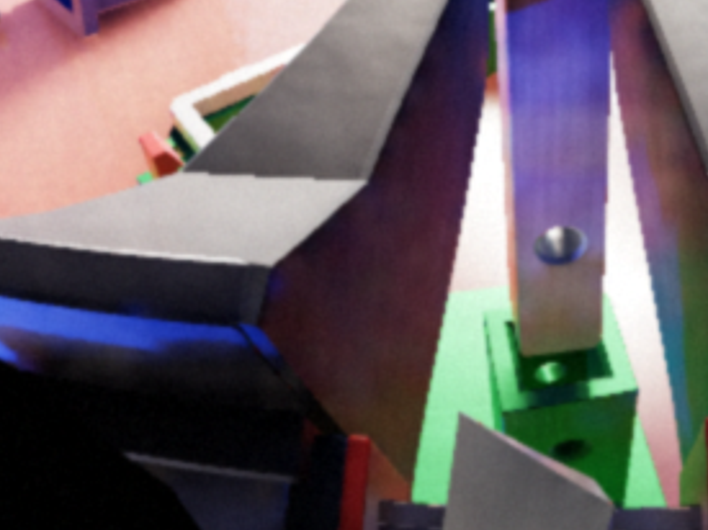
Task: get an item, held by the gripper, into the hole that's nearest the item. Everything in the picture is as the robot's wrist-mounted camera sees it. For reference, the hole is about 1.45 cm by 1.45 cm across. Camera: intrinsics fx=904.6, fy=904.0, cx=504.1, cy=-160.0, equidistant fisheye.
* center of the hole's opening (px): (557, 349)
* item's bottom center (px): (554, 327)
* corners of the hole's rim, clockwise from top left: (508, 323), (591, 310), (610, 375), (521, 390)

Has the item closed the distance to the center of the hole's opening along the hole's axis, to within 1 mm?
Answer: no
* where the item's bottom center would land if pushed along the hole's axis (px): (554, 350)
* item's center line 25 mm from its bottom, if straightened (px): (553, 233)

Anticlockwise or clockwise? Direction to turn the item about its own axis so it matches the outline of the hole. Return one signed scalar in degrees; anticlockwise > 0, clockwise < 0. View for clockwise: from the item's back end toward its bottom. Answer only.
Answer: +2

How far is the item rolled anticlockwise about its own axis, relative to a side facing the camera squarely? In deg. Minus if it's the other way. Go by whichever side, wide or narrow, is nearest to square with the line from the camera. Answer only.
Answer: +9

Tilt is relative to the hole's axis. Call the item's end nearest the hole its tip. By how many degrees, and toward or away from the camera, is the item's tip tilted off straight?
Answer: 4 degrees, toward the camera.

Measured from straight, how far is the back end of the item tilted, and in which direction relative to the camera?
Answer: 4°, away from the camera

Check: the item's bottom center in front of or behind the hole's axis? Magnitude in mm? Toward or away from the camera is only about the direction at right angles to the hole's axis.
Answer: 0 mm

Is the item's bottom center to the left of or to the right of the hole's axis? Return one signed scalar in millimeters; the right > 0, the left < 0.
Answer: -1
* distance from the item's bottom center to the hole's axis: 1 mm
